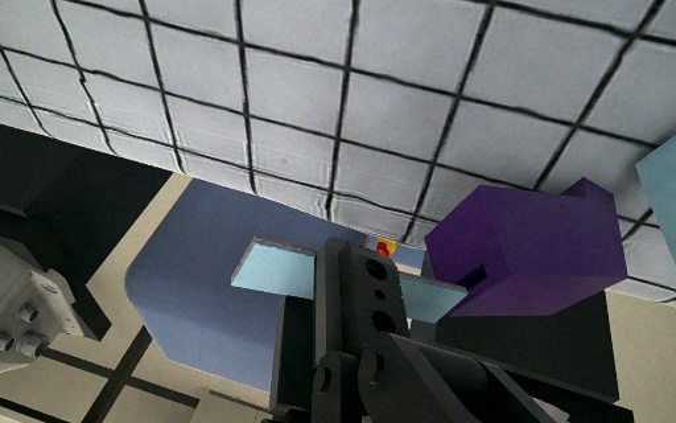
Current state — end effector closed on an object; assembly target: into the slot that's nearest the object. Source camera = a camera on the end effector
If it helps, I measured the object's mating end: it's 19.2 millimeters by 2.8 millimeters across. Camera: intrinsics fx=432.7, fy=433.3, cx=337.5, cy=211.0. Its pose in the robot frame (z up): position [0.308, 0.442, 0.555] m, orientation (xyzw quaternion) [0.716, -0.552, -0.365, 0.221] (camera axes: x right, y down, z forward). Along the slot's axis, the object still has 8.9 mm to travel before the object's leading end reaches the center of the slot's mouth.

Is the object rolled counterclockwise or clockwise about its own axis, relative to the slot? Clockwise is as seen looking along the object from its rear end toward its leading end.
counterclockwise
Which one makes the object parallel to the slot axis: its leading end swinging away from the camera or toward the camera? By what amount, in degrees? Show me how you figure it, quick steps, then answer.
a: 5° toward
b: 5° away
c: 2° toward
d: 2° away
If it were straight, the object would be seen about 53° from end-on
It's seen about 48° from end-on
Its rear end leans 53 - 48 = 5° toward the camera, so its leading end points away from the camera
Final answer: a
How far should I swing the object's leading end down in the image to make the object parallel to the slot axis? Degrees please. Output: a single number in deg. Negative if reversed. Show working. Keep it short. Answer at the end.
Leading end at (449, 305)
50 mm back along its center line: (325, 278)
If it were straight, that would be at (316, 306)
The difference has a component of 27.5 px up in the image
At about 3.33 px/mm, that's 27.5 / 3.33 = 8.3 mm
Its rear end leans asin(8.3 / 50) = 10° that way, so its leading end points down in the image
Final answer: -10
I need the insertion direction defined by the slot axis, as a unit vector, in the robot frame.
[-0.23, -0.87, -0.44]
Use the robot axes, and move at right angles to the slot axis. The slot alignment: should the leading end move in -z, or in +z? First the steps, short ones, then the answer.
Move down in the image ≈ -8.2 mm, along [-0.48, -0.29, 0.83]
Move away from the camera ≈ 1.1 mm, along [-0.85, 0.40, -0.35]
z: -8.2 × 0.83 + 1.1 × -0.35 = -7.2 mm
Final answer: -z
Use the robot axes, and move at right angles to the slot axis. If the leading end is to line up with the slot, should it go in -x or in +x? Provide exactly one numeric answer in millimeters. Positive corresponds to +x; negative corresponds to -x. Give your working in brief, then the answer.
Move down in the image ≈ -8.2 mm, along [-0.48, -0.29, 0.83]
Move away from the camera ≈ 1.1 mm, along [-0.85, 0.40, -0.35]
x: -8.2 × -0.48 + 1.1 × -0.85 = 3.0 mm
Final answer: 3.0
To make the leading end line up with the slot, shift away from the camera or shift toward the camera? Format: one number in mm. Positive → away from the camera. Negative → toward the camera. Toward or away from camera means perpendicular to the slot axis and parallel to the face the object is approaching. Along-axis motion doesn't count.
1.1
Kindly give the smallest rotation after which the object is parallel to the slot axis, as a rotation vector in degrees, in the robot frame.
[6, -5, 8]
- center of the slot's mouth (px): (467, 282)
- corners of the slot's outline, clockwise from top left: (448, 288), (483, 263), (487, 277), (452, 300)
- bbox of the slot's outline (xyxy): [448, 263, 487, 300]
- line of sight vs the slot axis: 51°
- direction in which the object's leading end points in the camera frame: [0.87, 0.26, 0.43]
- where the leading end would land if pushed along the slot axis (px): (469, 305)
